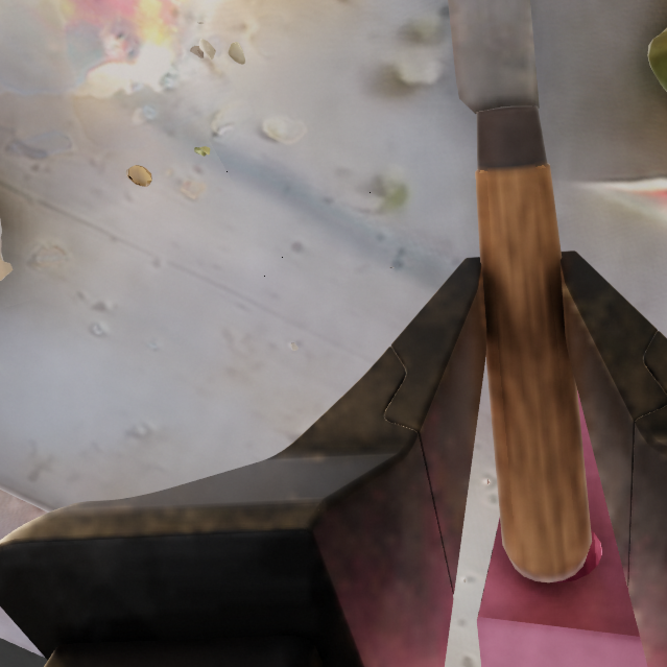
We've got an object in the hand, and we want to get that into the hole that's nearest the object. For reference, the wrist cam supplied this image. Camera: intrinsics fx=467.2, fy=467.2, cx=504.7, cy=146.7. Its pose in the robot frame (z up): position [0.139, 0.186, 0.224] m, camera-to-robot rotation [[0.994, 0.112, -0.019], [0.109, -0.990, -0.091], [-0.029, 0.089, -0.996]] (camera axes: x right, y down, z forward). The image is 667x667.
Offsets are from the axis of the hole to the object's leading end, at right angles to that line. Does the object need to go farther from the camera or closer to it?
Farther from the camera, by 5.0 mm.

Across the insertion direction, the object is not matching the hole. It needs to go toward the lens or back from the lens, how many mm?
Back from the lens, 5.0 mm.

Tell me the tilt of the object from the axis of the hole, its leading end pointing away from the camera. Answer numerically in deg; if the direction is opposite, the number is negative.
0.9

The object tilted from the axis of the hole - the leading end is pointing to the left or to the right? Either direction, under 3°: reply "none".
none

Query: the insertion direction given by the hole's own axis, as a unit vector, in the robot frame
[0.20, -0.98, 0.00]

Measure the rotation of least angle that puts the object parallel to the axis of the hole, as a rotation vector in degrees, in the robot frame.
[-1, 0, 0]

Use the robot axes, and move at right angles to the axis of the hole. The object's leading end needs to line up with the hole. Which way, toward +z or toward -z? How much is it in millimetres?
5.0 mm -z

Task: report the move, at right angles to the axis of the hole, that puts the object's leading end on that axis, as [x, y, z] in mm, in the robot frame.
[2.2, 0.4, -5.0]
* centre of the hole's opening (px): (557, 549)
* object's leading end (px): (548, 557)
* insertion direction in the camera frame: [0.09, 0.99, 0.09]
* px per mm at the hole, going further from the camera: 3.8
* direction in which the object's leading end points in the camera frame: [0.10, 0.99, 0.10]
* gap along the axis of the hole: 3.0 mm
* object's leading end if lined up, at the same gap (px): (556, 538)
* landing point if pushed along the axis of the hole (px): (549, 568)
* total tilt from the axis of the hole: 1.0°
